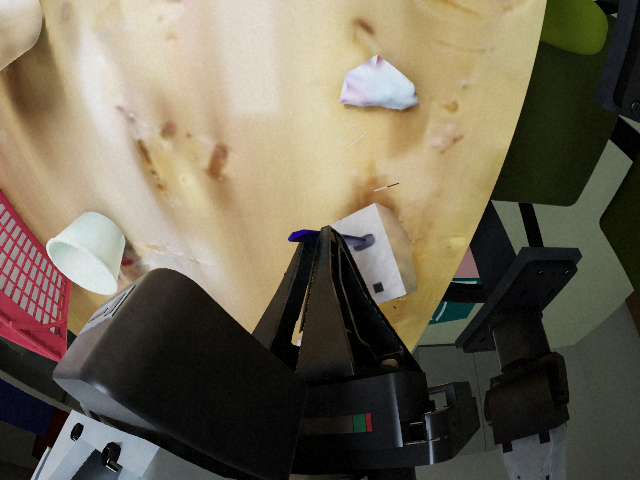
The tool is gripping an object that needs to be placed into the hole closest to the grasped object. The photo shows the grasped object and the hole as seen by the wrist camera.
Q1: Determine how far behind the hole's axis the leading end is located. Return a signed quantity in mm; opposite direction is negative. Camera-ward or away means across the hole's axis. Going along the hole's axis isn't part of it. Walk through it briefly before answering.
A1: Leading end at (361, 242), hole at (363, 242)
Gap along the axis ≈ 2.6 mm
Pushed straight in, it lands at (362, 242)
Its miss has a component of 0.9 px away from the viewer
Scale that way ≈ 1.34 px/mm
Offset = 0.9 / 1.34 = 0.7 mm
Answer: 0.7
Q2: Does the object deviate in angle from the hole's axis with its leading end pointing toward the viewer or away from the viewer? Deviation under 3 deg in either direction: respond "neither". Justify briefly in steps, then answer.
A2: Leading end at (361, 242)
50 mm back along its center line: (325, 238)
If it were straight, that would be at (319, 235)
The difference has a component of 5.6 px toward the viewer
At about 1.6 px/mm, that's 5.6 / 1.6 = 3.5 mm
Its tail end leans asin(3.5 / 50) = 4° that way, so its leading end points away from the viewer
Answer: away
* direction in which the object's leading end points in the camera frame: [0.49, 0.05, 0.87]
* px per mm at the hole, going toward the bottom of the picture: 1.5
